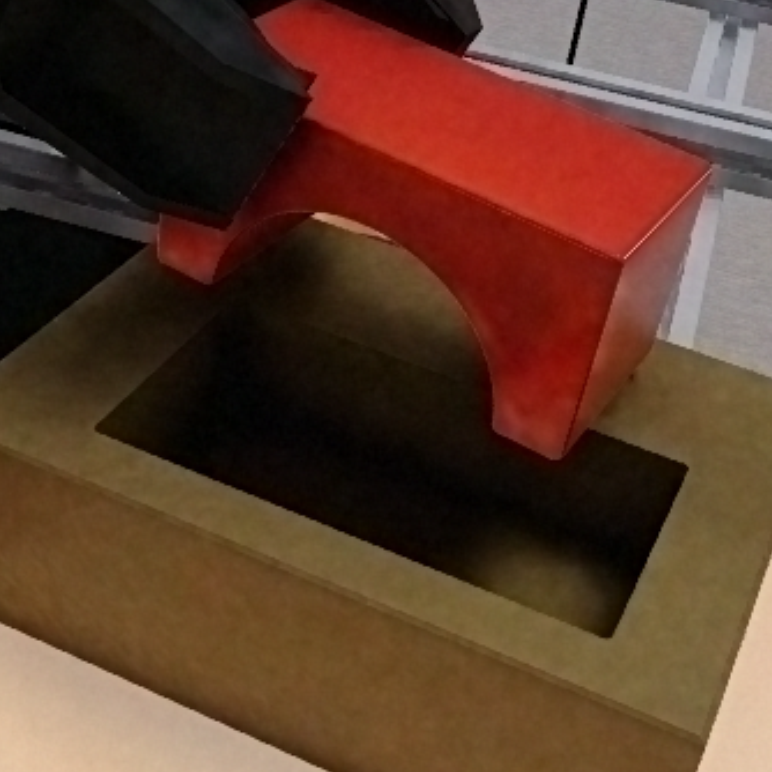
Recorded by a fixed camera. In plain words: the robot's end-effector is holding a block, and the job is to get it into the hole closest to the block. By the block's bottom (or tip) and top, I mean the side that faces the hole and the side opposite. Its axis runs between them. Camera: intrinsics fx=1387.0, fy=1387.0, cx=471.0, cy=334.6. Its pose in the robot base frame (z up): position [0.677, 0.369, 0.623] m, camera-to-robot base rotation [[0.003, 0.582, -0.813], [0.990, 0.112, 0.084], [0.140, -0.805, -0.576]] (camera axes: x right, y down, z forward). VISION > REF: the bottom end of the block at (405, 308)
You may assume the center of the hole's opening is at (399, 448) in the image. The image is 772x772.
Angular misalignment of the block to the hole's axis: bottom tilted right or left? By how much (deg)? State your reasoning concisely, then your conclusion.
Bottom at (405, 308)
30 mm back along its center line: (443, 108)
If it were straight, that would be at (433, 104)
The difference has a component of 10.9 px right
At about 8.36 px/mm, that's 10.9 / 8.36 = 1.3 mm
Its top leans asin(1.3 / 30) = 2° that way, so its bottom points left
So: Left, 2°
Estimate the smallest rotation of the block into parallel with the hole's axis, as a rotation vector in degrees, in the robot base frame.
[2, -1, 0]
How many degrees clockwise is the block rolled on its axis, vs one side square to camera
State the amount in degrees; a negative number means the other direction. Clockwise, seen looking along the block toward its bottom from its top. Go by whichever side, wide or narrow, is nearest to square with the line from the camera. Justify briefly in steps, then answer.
Across its bottom, its midline runs from (220, 218) to (607, 407)
Square to the camera, that would run from (178, 265) to (627, 351)
So it's rolled about 25° clockwise
So: 25
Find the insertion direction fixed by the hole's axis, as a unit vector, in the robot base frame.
[0.00, 0.00, -1.00]
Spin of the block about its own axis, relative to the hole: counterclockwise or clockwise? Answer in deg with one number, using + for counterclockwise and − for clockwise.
-6
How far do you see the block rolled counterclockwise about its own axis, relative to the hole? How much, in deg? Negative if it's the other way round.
-6
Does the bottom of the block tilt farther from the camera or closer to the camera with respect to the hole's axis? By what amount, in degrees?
Farther, 1°
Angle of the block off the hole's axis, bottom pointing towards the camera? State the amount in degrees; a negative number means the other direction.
-1
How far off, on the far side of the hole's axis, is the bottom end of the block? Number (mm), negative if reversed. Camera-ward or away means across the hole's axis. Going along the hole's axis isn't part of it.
23.7
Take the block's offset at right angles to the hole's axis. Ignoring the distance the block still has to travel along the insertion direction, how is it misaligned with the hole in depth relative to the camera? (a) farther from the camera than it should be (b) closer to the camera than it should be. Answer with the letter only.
a
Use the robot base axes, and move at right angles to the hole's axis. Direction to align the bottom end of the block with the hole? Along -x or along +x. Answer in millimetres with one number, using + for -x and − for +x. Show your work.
Move right ≈ 1.8 mm, along [0.05, 1.00, 0.00]
Move farther from the camera ≈ -23.7 mm, along [-1.00, 0.05, 0.00]
x: 1.8 × 0.05 + -23.7 × -1.0 = 23.8 mm
So: -23.8
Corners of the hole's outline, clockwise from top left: (90, 429), (234, 297), (690, 466), (610, 641)
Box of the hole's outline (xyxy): [90, 297, 690, 641]
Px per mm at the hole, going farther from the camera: 5.4
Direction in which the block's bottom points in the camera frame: [-0.18, 0.79, 0.59]
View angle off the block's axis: 54°
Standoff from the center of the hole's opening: 3.9 mm
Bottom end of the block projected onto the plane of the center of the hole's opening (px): (401, 332)
